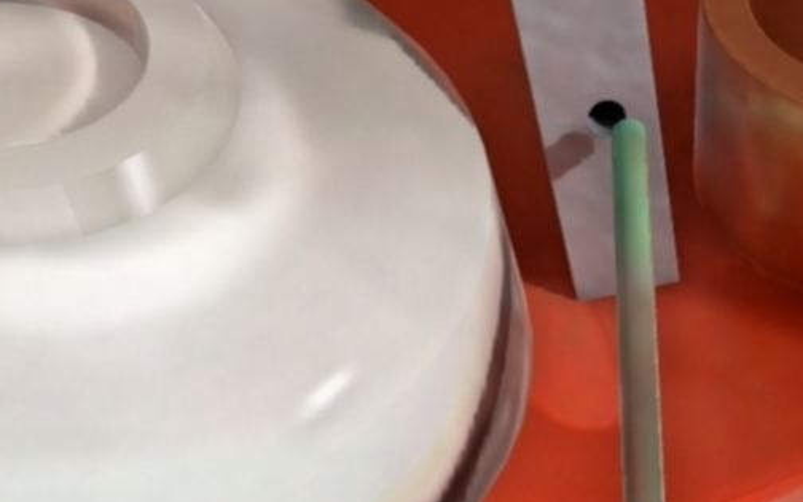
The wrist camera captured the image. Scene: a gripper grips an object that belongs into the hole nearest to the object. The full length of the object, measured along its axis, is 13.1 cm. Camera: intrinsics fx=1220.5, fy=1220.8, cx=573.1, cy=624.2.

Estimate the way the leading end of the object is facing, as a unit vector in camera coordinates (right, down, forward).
[-0.02, -0.92, 0.38]
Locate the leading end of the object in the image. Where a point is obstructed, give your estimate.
(628, 132)
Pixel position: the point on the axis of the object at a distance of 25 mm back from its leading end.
(633, 238)
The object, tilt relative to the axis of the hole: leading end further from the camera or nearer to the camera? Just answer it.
Nearer
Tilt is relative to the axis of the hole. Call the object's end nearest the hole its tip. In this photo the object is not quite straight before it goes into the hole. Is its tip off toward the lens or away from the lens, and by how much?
Toward the lens, 10.5°
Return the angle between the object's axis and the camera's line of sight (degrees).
45.6
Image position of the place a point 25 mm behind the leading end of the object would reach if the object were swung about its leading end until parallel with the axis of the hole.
(648, 216)
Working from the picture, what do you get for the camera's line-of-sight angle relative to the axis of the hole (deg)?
33.9
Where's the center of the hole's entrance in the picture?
(606, 118)
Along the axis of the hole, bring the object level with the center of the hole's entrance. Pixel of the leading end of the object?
(623, 111)
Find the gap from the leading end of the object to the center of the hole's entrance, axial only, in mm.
6.6
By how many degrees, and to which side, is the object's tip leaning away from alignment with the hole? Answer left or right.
7.9 degrees, right
